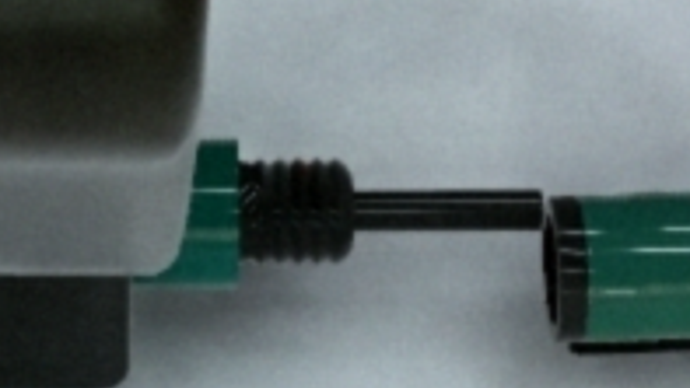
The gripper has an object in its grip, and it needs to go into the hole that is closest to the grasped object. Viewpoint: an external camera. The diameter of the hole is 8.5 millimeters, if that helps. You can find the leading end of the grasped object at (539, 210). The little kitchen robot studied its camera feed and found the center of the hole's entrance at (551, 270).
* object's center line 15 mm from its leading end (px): (344, 211)
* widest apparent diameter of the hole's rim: 112 px
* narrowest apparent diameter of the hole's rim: 13 px
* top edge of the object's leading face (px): (539, 189)
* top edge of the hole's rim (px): (548, 213)
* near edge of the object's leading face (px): (543, 209)
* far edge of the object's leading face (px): (536, 210)
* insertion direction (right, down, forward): [1.00, -0.05, 0.06]
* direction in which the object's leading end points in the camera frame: [0.99, 0.00, 0.11]

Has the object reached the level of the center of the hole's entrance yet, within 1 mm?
yes
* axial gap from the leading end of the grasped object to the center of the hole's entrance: 0.6 mm
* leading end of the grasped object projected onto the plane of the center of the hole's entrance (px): (548, 209)

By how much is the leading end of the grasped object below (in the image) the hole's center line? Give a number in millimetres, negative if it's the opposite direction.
-4.6

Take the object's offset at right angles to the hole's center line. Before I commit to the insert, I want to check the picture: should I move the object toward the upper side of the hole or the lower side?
Move it toward the lower side in the picture.

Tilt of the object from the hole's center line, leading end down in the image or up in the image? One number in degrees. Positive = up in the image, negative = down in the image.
-2
